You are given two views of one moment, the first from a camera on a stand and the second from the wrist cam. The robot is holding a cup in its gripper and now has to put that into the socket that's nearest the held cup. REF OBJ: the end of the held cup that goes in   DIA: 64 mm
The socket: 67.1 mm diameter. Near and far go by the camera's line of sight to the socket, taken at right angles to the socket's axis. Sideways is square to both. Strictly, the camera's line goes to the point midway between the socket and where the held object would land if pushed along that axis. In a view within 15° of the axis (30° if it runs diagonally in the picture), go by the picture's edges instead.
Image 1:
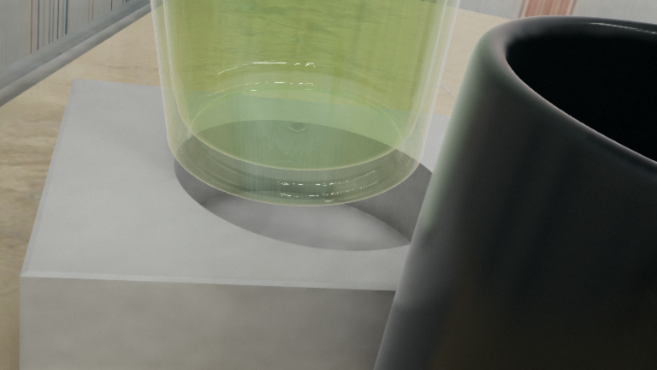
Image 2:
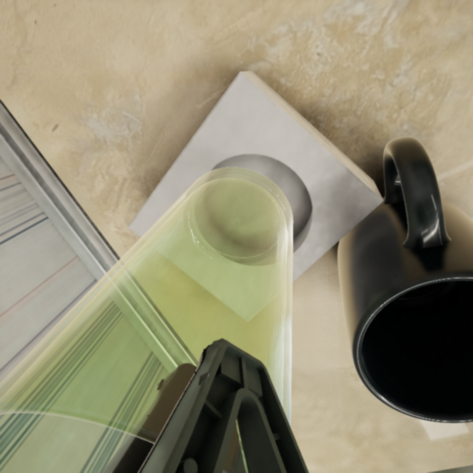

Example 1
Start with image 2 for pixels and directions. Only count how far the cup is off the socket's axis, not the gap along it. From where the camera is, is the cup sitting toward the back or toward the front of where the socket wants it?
back
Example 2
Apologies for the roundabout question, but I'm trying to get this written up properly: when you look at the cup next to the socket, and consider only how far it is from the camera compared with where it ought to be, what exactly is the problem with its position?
It's too far from the camera
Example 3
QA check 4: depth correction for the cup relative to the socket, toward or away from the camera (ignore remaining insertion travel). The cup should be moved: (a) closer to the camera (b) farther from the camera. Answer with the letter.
a
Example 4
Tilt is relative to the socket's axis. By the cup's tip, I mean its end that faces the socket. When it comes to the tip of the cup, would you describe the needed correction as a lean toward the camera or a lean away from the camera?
Away
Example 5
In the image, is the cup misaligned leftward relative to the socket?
Yes
